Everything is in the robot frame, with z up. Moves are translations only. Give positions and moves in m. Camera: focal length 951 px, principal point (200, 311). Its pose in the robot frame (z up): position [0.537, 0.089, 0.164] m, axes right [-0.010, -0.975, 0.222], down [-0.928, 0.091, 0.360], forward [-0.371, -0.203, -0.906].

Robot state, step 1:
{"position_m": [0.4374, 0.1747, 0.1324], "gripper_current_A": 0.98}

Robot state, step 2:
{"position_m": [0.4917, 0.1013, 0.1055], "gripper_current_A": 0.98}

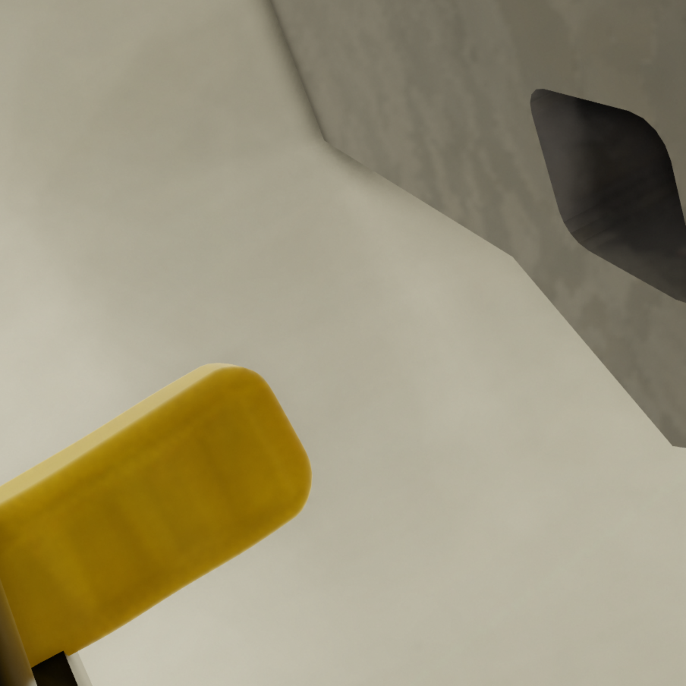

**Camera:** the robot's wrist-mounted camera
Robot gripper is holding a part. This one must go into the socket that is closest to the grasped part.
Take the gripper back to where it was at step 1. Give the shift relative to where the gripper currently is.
[-0.0543, 0.0734, 0.0269]

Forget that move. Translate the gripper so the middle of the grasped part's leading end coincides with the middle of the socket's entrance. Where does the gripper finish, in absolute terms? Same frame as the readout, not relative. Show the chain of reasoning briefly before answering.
Now at [0.4917, 0.1013, 0.1055]
Move by [0.0144, -0.0258, -0.0019]
x: 0.4917 + 0.0144 = 0.5061
y: 0.1013 - 0.0258 = 0.0755
z: 0.1055 - 0.0019 = 0.1036
=> [0.5061, 0.0755, 0.1036]

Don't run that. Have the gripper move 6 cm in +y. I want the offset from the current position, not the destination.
[0.0000, 0.0600, 0.0000]

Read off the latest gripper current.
0.98 A
